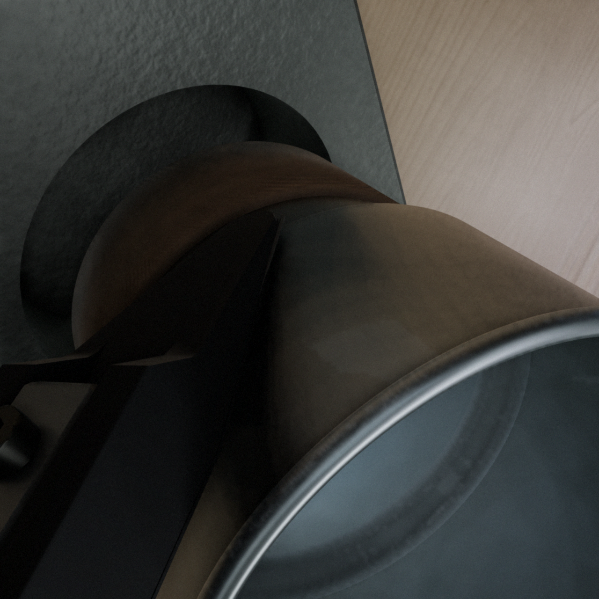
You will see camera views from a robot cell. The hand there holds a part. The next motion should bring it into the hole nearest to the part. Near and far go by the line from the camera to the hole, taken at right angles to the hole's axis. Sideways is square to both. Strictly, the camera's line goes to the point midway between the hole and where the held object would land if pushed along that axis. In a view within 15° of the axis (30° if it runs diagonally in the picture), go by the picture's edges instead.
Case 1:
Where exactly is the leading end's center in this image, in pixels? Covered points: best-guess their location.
x=240, y=302
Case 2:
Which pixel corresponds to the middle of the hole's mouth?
x=197, y=256
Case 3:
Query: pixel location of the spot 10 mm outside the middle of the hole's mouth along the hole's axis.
x=221, y=280
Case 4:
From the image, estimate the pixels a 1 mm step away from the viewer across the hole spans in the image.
3.7
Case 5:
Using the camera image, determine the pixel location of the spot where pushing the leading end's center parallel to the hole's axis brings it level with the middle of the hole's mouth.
x=216, y=278
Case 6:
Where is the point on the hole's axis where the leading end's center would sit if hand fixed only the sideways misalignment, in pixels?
x=221, y=280
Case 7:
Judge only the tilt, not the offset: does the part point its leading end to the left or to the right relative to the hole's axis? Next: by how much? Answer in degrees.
right, 3°
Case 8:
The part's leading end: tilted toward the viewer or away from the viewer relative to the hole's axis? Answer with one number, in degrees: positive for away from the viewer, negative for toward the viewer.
12
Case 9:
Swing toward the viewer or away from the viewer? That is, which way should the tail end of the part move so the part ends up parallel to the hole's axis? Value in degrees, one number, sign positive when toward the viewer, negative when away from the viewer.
-12
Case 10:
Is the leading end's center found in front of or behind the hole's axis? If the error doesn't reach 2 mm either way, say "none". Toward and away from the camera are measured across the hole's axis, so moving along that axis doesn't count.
behind
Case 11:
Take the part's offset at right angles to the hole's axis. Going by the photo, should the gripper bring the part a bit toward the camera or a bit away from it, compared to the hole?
A bit toward the camera, 8 mm.
